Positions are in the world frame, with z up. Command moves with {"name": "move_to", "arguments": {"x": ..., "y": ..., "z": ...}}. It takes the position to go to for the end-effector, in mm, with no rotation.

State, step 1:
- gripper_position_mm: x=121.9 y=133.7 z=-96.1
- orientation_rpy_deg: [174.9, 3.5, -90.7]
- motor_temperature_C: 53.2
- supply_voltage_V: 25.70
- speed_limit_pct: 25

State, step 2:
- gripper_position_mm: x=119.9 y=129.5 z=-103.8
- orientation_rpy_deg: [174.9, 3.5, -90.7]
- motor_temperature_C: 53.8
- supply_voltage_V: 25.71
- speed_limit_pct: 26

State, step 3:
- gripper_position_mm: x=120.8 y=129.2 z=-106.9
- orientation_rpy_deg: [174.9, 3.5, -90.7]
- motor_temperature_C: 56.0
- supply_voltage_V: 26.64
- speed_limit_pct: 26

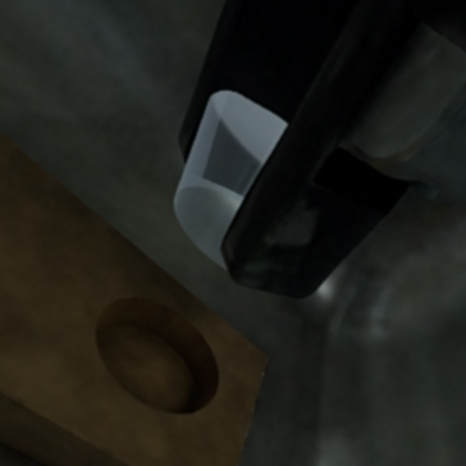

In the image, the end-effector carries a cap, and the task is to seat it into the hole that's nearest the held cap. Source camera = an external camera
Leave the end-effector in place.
{"name": "move_to", "arguments": {"x": 120.8, "y": 129.2, "z": -106.9}}
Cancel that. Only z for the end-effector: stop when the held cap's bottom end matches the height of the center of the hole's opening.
{"name": "move_to", "arguments": {"x": 120.8, "y": 129.2, "z": -128.8}}
